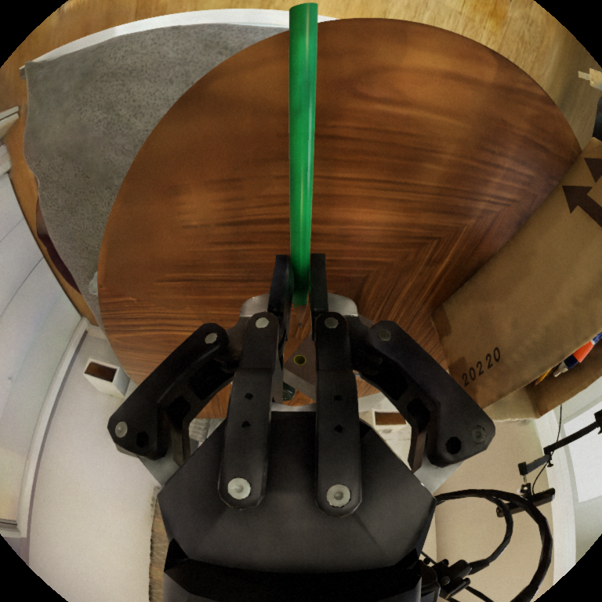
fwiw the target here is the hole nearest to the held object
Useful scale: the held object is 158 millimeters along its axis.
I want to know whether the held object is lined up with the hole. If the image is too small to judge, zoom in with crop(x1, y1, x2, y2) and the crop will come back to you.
crop(260, 290, 360, 390)
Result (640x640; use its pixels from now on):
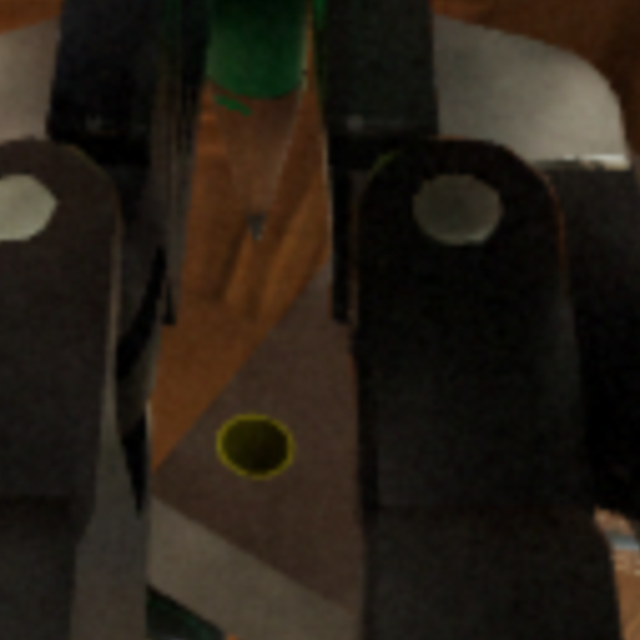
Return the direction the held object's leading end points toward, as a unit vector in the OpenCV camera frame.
[-0.01, 0.68, 0.73]
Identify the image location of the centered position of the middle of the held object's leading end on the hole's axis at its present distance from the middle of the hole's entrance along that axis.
(254, 270)
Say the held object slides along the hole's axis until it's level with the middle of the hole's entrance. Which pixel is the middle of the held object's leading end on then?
(255, 418)
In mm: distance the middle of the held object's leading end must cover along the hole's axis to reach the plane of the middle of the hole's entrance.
32.6 mm
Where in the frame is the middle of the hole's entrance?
(255, 445)
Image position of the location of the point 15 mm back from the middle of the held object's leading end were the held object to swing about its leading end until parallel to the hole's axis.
(255, 137)
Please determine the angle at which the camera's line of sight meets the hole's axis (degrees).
30
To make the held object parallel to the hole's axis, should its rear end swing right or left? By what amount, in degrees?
0 deg
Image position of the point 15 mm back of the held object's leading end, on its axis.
(256, 137)
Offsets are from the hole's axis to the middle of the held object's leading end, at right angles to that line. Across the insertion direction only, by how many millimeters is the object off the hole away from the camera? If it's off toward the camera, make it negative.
+3.6 mm
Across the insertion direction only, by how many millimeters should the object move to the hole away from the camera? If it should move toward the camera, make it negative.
-3.6 mm
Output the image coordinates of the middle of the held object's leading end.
(255, 240)
